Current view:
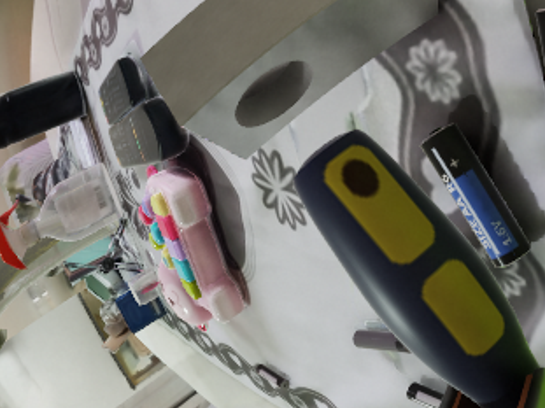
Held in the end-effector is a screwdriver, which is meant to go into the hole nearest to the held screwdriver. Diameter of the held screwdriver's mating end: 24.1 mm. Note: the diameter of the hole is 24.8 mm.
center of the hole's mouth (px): (274, 95)
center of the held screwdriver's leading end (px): (321, 150)
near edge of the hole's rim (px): (260, 76)
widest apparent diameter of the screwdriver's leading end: 83 px
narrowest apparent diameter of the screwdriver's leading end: 10 px
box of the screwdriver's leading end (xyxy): [289, 124, 354, 176]
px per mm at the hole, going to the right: 3.7
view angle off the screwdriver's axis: 83°
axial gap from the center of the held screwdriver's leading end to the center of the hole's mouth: 23.9 mm
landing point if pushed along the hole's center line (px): (270, 83)
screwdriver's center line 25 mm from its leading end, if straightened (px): (384, 230)
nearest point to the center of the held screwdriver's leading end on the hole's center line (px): (324, 159)
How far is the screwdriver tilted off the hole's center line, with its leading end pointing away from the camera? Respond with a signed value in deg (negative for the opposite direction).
-13
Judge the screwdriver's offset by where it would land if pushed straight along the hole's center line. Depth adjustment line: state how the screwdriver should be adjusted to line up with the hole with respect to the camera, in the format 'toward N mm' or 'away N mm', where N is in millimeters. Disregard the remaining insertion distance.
away 6.8 mm
